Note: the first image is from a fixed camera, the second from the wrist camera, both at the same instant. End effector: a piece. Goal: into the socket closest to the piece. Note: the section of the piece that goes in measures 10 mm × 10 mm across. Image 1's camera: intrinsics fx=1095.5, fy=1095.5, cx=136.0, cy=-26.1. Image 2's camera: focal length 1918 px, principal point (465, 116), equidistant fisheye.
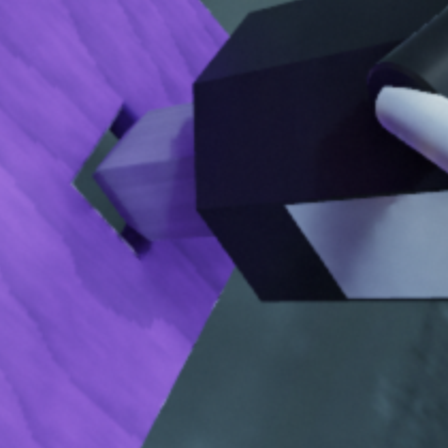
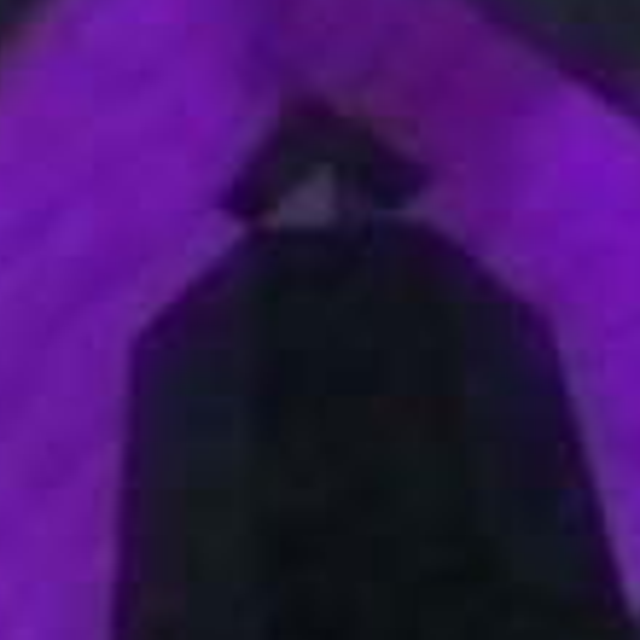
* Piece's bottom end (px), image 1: (125, 178)
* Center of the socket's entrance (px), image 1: (132, 178)
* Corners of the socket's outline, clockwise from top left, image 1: (125, 104), (187, 174), (140, 254), (73, 182)
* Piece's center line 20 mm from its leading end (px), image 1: (260, 160)
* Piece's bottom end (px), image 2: (326, 219)
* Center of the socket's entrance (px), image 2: (323, 189)
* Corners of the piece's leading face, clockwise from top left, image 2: (249, 222), (324, 149), (404, 216), (328, 285)
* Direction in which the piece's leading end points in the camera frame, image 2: [-0.11, -0.43, 0.90]
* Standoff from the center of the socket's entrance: 1 mm
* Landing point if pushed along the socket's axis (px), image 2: (326, 211)
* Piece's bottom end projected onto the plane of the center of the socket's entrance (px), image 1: (119, 178)

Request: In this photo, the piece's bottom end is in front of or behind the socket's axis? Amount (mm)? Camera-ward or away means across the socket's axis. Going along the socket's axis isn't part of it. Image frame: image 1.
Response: In front, 2 mm

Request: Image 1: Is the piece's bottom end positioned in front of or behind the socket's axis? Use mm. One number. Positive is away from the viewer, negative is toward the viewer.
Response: -2

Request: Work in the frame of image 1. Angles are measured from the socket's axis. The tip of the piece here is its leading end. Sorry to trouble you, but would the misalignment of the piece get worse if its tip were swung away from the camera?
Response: No

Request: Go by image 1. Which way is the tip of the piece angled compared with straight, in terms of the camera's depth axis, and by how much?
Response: Toward the camera, 1.7°

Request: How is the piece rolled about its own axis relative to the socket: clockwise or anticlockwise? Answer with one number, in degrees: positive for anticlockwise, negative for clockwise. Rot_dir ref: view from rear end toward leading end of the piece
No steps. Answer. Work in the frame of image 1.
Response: -6.1

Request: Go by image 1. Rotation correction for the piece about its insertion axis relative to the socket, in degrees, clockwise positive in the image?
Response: -6.1

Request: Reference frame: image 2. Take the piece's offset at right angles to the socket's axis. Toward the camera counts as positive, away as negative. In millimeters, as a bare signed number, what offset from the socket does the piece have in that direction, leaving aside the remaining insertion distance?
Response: -2
